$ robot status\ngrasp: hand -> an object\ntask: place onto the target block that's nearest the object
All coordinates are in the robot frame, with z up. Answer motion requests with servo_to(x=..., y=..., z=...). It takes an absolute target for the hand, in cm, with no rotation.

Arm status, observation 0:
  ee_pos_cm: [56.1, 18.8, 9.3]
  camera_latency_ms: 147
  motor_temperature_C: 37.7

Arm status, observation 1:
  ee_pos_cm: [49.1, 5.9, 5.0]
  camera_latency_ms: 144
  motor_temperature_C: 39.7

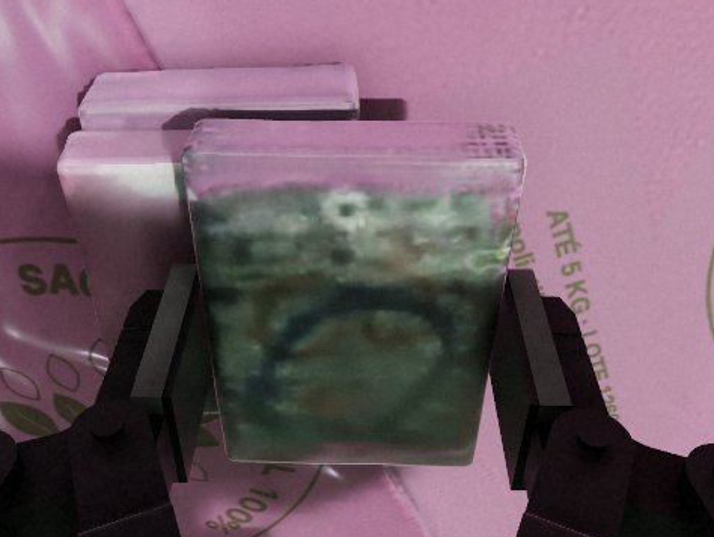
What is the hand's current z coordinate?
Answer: 5.0

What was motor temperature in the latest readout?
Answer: 39.7 C
